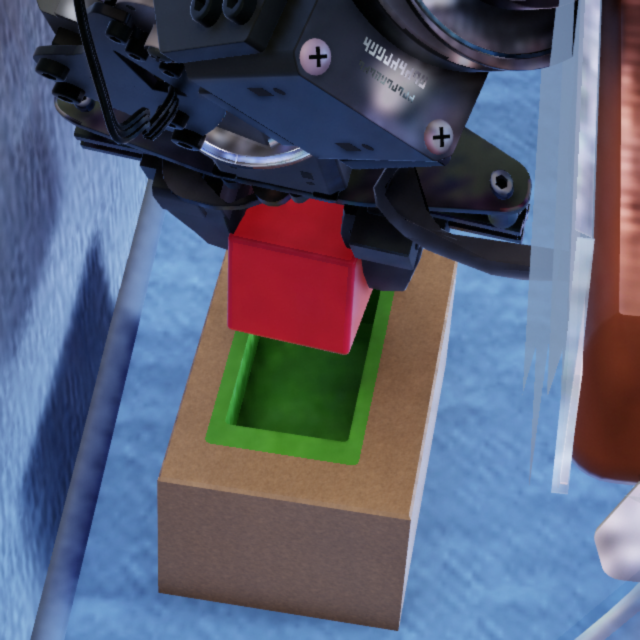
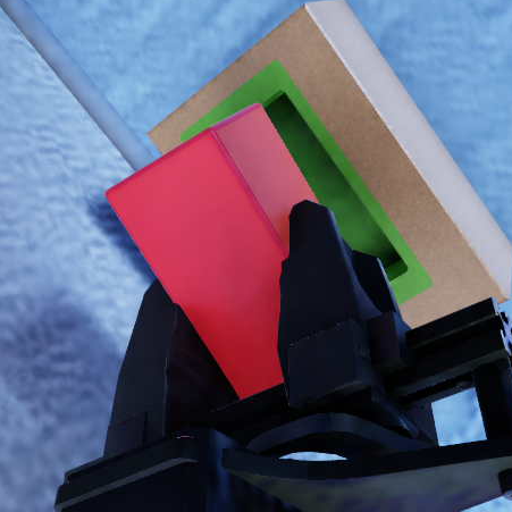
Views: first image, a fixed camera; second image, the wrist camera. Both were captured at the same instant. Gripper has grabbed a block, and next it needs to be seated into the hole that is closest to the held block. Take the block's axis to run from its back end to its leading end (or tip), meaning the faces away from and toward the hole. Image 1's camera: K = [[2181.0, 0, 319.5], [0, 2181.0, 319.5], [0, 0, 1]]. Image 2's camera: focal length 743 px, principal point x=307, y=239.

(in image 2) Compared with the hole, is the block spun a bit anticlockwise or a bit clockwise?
clockwise
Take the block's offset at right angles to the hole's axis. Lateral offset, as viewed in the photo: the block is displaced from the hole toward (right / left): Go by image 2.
Right
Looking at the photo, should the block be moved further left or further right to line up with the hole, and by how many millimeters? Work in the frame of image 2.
Further left, 1.3 mm
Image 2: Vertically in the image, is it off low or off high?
High
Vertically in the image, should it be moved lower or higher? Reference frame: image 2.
Lower
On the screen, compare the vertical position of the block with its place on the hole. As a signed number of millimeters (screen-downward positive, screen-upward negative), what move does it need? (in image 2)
+1.6 mm
